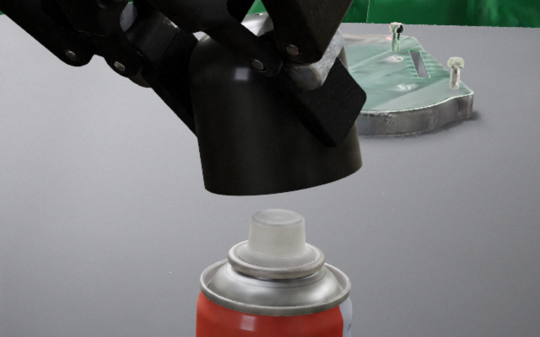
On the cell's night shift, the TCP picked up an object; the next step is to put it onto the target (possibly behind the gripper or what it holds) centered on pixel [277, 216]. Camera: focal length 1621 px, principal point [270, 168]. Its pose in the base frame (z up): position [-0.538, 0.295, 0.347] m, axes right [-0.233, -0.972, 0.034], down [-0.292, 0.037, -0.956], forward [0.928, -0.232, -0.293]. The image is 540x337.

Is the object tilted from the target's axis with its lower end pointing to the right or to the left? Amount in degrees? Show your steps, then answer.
Lower end at [283, 175]
50 mm back along its center line: [260, 24]
If it were straight, that would be at [289, 24]
The difference has a component of 28.4 px to the left
At about 3.14 px/mm, that's 28.4 / 3.14 = 9.0 mm
Its top leans asin(9.0 / 50) = 10° that way, so its lower end points to the right
Final answer: Right, 10°
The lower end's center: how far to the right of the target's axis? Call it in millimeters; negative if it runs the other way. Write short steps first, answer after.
Lower end at [283, 175], target at [277, 216]
Gap along the axis ≈ 14.6 mm
Pushed straight on, it lands at [281, 217]
Its miss has a component of 4.0 px to the right
Scale that way ≈ 3.04 px/mm
Offset = 4.0 / 3.04 = 1.3 mm
Final answer: 1.3
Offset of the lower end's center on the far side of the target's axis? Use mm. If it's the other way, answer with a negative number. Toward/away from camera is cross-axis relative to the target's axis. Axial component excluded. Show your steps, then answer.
Lower end at [283, 175], target at [277, 216]
Gap along the axis ≈ 14.6 mm
Pushed straight on, it lands at [281, 217]
Its miss has a component of 1.0 px nearer to the camera
Scale that way ≈ 0.97 px/mm
Offset = 1.0 / 0.97 = 1.0 mm
Final answer: -1.0
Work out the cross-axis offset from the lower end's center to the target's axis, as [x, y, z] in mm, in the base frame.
[1.3, 1.0, 0.0]
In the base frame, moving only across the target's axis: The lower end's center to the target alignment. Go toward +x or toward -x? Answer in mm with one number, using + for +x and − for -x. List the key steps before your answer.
Move to the right ≈ -1.3 mm, along [-0.25, -0.97, 0.00]
Move further from the camera ≈ 1.0 mm, along [0.97, -0.25, 0.00]
x: -1.3 × -0.25 + 1.0 × 0.97 = 1.3 mm
Final answer: 1.3
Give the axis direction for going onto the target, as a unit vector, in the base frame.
[0.00, 0.00, -1.00]
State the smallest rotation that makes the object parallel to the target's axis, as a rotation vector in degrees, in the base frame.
[9, -7, 0]
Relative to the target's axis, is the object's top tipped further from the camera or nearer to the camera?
Further
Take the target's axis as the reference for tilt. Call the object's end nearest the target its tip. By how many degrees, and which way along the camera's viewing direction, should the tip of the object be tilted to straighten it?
5° away from the camera
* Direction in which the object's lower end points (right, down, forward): [0.15, 0.97, 0.20]
